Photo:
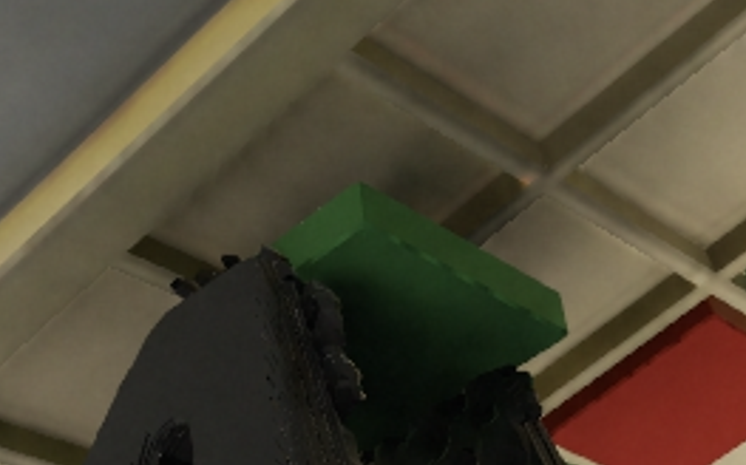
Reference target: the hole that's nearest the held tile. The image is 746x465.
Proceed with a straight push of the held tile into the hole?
No. Tilt the held tile's back end 7.9° to the right, pivoting on its leading end. Then slide it straight in.
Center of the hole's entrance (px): (332, 217)
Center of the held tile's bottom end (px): (361, 309)
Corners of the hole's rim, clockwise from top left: (124, 251), (330, 63), (529, 184), (333, 344)
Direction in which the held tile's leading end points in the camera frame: [-0.11, -0.74, 0.67]
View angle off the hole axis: 48.7°
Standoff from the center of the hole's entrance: 11.5 mm
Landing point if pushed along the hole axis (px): (334, 216)
